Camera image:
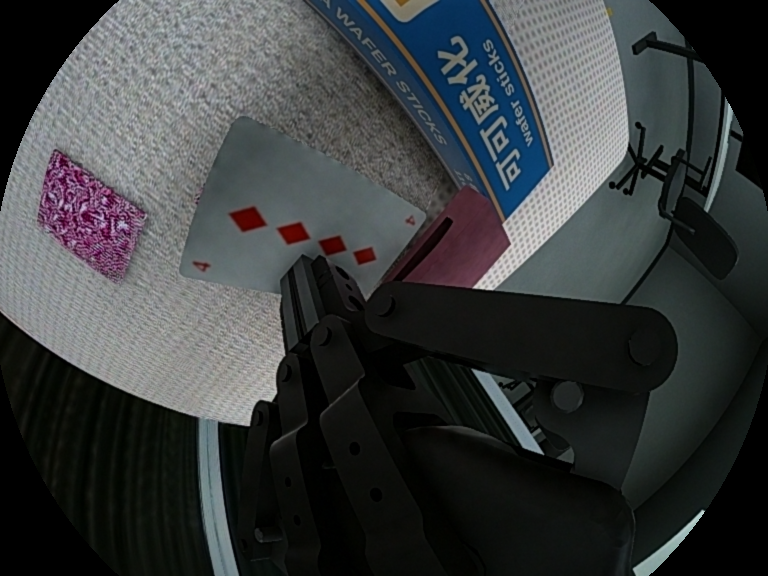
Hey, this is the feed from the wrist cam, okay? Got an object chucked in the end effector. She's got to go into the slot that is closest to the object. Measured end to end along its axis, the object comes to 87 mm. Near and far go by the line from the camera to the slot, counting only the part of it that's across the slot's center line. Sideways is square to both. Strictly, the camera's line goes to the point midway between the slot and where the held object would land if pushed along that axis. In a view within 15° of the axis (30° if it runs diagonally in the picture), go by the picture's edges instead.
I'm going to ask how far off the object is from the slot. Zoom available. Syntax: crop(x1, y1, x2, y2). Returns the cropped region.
crop(120, 40, 530, 450)
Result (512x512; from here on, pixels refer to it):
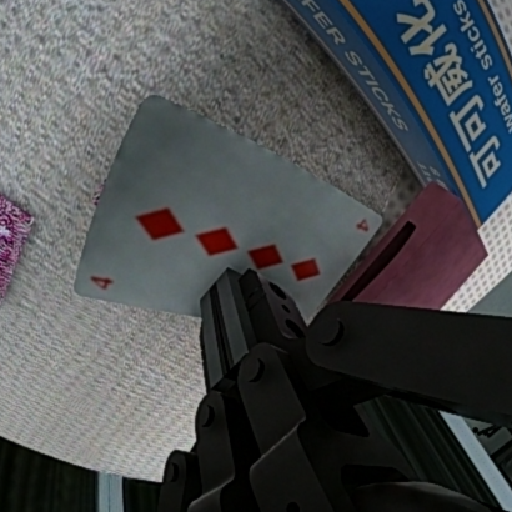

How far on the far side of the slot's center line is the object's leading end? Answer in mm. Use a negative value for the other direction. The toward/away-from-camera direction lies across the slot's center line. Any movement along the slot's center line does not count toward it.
8

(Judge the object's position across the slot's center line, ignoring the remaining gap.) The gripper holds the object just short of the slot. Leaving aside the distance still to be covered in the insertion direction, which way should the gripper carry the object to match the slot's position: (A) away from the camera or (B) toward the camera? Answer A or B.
B

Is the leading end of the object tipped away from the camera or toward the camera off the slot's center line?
Toward

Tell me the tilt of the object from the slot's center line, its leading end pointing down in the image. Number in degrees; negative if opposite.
-4.2

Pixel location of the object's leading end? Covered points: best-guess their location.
(339, 279)

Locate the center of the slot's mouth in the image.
(359, 286)

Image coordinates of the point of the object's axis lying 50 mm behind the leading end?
(223, 241)

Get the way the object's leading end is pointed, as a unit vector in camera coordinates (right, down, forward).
[0.66, 0.15, 0.73]

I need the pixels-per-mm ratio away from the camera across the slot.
2.3

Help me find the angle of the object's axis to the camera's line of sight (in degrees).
42.8°

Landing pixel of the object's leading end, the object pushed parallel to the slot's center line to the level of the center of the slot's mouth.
(344, 281)
